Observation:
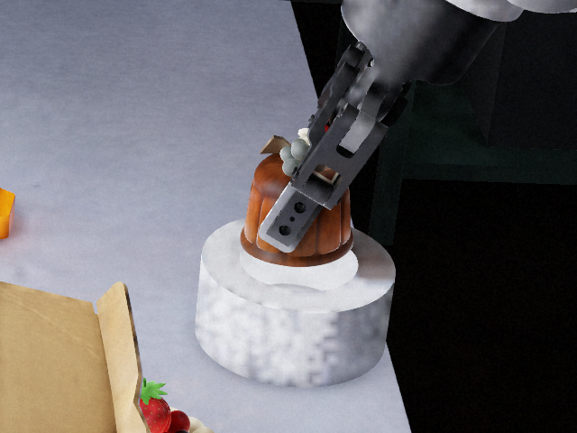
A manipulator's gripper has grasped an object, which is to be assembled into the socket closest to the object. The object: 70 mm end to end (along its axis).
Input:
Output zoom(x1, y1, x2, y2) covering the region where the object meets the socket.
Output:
zoom(130, 80, 420, 370)
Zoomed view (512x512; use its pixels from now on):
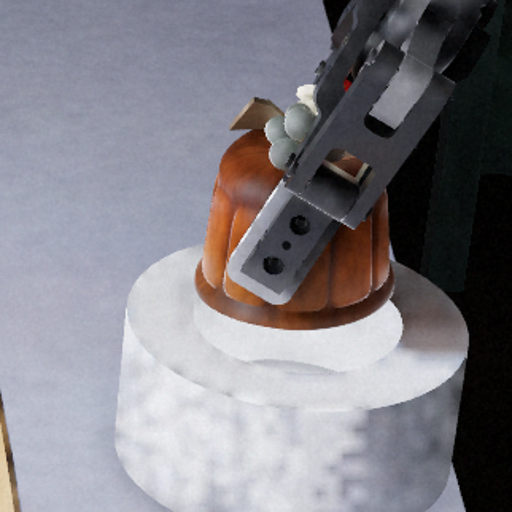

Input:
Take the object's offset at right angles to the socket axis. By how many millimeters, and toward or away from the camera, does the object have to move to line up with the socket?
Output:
15.3 mm toward the camera.

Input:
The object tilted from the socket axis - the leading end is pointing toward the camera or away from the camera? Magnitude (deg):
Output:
Toward, 1°

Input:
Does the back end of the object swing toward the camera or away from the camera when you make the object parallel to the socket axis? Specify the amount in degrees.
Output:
Toward, 1°

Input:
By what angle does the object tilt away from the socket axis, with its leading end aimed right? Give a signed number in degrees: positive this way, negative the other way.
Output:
4

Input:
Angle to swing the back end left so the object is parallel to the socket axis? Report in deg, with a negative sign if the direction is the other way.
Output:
-4

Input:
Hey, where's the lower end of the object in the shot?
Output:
(294, 285)

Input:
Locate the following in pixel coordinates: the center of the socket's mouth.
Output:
(298, 318)

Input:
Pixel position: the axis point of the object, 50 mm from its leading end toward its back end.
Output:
(300, 142)

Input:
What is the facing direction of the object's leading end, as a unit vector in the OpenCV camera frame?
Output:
[-0.04, 0.89, 0.46]

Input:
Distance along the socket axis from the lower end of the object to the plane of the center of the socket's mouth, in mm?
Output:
2.9 mm

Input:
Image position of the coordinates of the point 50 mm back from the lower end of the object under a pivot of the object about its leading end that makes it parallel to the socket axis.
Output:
(311, 145)

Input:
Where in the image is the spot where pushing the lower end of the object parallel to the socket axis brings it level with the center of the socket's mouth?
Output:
(293, 293)

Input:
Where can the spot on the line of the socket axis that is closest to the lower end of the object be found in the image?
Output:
(299, 310)
